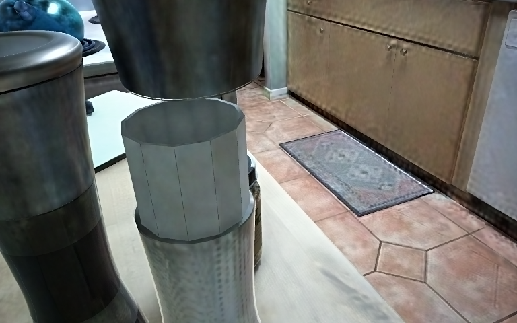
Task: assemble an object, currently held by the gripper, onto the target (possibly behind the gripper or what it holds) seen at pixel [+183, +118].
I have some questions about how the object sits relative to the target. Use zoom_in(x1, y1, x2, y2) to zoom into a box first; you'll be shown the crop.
zoom_in(60, 0, 340, 280)
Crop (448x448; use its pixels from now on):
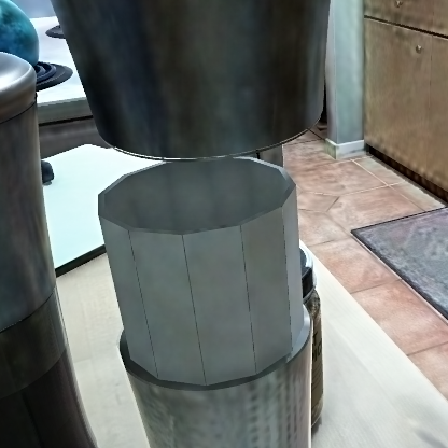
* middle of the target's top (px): (197, 189)
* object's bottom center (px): (212, 114)
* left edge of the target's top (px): (95, 200)
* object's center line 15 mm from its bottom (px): (203, 44)
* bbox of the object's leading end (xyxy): [98, 78, 323, 162]
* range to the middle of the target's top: 14.4 cm
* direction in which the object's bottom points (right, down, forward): [0.04, 0.83, 0.56]
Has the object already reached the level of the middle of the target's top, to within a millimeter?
no
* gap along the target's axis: 14.1 mm
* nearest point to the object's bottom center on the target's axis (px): (188, 126)
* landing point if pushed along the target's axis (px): (219, 175)
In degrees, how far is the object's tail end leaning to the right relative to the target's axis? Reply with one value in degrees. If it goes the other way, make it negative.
-1.0
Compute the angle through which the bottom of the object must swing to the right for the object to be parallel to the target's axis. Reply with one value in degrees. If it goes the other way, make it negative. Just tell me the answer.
-1.0
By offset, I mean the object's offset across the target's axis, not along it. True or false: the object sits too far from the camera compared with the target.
True
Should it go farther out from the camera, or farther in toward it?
Farther in toward the camera, 7.2 mm.
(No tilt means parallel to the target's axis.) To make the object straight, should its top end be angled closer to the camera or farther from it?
It should be angled farther from the camera.
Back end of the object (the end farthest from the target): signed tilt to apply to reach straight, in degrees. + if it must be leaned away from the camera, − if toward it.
4.3°
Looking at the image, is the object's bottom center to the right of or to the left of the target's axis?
right
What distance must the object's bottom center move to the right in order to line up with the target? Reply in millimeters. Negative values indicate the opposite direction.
-5.4
